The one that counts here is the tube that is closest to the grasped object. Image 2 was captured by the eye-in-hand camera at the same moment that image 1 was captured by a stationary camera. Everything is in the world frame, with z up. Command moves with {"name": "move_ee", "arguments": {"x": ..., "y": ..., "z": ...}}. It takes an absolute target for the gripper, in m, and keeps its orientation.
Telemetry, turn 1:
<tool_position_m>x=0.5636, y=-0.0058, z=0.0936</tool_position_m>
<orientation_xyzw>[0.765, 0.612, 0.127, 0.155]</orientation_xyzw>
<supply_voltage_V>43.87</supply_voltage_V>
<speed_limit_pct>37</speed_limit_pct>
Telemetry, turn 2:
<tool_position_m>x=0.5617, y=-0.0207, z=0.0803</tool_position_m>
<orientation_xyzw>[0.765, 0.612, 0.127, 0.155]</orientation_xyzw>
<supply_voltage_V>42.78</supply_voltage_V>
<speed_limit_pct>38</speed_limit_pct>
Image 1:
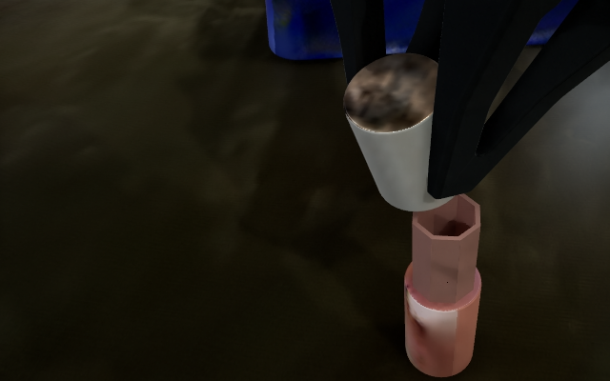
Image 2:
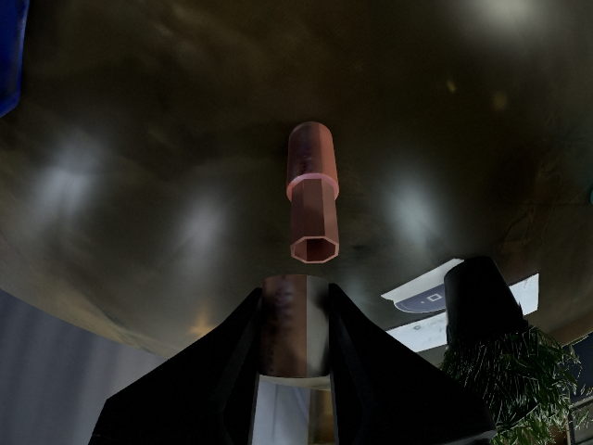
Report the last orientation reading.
[0.765, 0.612, 0.127, 0.155]
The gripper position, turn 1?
x=0.5636, y=-0.0058, z=0.0936
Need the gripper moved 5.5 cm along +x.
{"name": "move_ee", "arguments": {"x": 0.6167, "y": -0.0207, "z": 0.0803}}
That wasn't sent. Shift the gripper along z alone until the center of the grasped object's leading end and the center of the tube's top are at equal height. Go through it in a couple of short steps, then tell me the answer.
Now at x=0.5617, y=-0.0207, z=0.0803
Move by x=0.0000, y=0.0000, z=-0.0128
x: 0.5617 + 0.0000 = 0.5617
y: -0.0207 + 0.0000 = -0.0207
z: 0.0803 - 0.0128 = 0.0675
Final answer: {"name": "move_ee", "arguments": {"x": 0.5617, "y": -0.0207, "z": 0.0675}}
